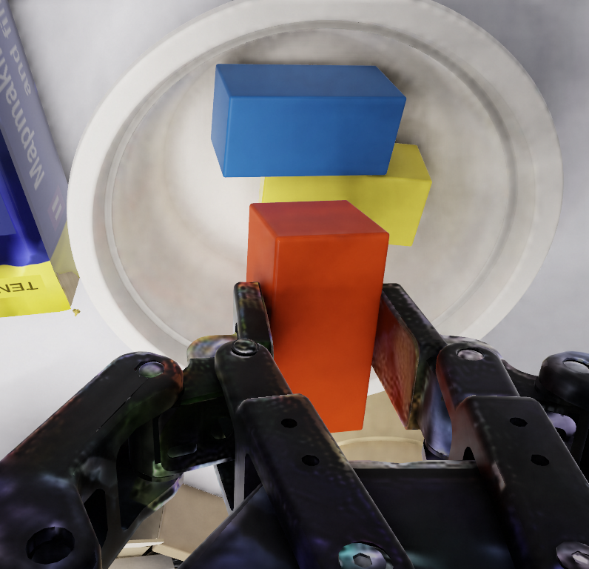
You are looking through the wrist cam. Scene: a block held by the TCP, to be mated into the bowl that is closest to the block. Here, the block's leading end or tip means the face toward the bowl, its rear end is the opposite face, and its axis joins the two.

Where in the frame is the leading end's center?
(291, 295)

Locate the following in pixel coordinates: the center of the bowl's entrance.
(308, 242)

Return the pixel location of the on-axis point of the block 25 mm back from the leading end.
(318, 335)

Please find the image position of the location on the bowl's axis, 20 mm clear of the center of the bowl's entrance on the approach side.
(315, 279)

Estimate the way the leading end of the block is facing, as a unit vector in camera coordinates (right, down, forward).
[-0.17, -0.40, 0.90]

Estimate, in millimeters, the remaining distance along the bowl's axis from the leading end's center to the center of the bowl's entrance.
24 mm

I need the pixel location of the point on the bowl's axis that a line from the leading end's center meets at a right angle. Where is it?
(316, 288)

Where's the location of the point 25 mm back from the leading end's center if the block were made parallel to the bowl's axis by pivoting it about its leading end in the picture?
(298, 354)

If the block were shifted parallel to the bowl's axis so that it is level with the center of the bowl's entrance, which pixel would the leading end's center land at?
(286, 249)

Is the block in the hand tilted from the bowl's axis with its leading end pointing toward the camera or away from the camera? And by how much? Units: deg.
Away, 11 degrees

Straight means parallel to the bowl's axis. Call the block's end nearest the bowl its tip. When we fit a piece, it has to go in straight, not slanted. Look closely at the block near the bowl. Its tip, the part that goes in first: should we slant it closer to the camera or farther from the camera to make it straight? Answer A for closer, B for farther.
A

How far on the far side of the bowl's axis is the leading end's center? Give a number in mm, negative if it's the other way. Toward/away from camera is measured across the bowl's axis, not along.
2

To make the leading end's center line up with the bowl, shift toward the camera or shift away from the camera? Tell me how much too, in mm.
Toward, 2 mm

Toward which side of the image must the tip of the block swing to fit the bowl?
Right

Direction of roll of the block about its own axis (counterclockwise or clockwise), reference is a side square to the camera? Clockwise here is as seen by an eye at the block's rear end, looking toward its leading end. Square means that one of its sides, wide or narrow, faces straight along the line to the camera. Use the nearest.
Clockwise

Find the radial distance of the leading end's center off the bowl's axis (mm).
8 mm
